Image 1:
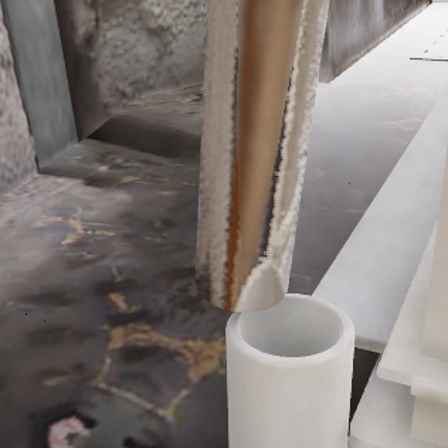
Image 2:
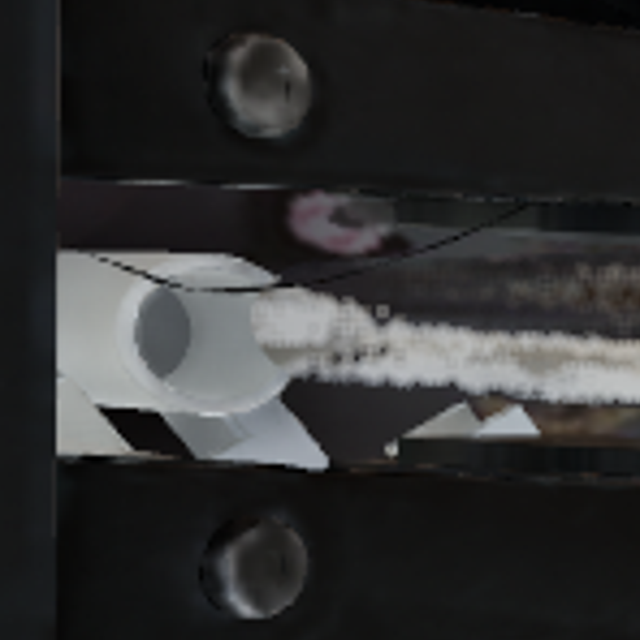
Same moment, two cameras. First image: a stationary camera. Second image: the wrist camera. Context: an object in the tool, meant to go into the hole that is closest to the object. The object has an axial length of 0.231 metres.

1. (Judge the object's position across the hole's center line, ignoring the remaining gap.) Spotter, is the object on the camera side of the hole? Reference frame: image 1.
No

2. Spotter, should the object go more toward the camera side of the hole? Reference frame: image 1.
Yes

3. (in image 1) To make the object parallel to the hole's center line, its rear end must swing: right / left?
Left

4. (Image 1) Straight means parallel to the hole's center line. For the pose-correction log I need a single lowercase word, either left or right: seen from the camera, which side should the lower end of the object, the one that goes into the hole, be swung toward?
right

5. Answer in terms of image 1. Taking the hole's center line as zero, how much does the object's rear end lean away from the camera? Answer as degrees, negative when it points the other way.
-8

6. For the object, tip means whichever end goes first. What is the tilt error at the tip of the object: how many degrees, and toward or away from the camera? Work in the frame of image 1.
8° away from the camera

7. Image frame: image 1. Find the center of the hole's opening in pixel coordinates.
(290, 324)

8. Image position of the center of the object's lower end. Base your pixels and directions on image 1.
(241, 281)

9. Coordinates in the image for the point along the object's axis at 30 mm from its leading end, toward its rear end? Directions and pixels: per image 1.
(257, 116)

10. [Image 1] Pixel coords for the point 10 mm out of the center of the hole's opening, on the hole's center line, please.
(291, 269)

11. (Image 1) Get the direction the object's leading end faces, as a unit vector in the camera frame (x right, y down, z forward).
[-0.07, 0.84, 0.54]

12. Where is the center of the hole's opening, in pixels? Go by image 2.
(213, 334)

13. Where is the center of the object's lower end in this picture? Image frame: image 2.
(326, 321)

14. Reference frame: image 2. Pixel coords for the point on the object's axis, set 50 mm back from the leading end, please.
(444, 324)

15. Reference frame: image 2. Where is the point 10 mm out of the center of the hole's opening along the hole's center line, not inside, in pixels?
(250, 336)

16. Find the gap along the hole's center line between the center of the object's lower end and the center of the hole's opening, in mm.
3.2 mm

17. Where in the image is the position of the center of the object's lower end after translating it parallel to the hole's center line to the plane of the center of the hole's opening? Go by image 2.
(314, 321)

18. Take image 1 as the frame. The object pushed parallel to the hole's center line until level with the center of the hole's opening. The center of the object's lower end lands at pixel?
(241, 298)
